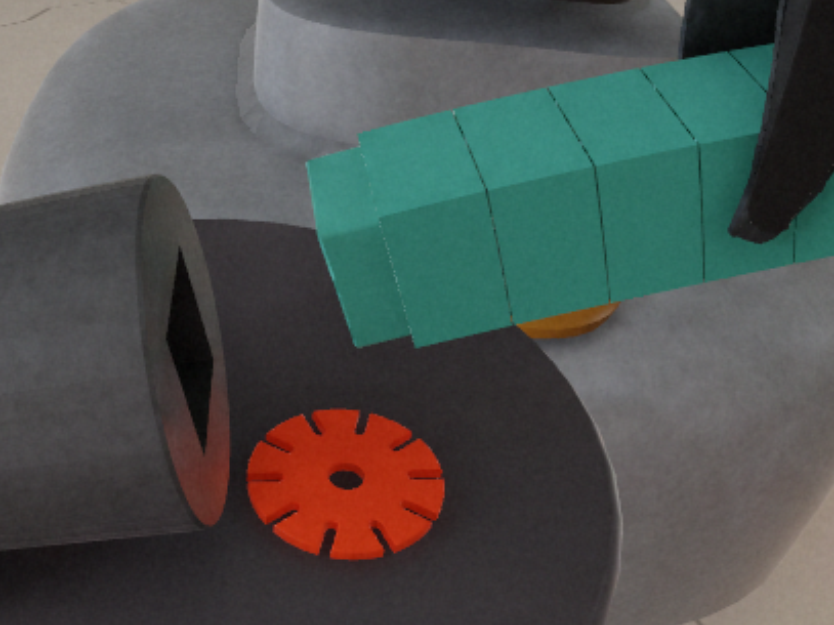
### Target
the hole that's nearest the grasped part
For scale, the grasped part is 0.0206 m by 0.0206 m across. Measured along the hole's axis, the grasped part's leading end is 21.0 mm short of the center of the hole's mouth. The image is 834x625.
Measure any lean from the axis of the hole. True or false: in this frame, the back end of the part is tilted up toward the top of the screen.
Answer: True

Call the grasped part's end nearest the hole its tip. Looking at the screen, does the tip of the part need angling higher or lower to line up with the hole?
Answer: Higher

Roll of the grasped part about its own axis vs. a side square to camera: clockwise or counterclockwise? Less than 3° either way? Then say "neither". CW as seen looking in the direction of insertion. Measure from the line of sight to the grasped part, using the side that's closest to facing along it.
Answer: Counterclockwise

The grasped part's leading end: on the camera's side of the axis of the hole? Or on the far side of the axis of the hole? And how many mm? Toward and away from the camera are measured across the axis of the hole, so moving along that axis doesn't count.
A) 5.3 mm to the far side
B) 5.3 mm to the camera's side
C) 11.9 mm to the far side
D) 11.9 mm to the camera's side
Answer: B

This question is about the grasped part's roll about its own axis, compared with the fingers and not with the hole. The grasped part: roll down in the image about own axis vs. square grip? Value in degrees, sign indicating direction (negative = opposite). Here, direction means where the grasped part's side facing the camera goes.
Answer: +6.8

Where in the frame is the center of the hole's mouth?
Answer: (192, 350)

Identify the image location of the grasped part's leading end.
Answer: (330, 253)

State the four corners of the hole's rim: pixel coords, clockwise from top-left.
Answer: (179, 244), (213, 359), (204, 458), (165, 338)

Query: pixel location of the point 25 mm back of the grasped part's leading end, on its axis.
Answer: (517, 206)

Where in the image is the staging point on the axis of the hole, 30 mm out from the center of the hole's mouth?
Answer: (409, 322)

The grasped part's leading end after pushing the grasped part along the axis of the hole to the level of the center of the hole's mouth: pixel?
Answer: (172, 276)

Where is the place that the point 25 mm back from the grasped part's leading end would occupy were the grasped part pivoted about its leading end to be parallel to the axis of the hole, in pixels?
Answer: (521, 230)
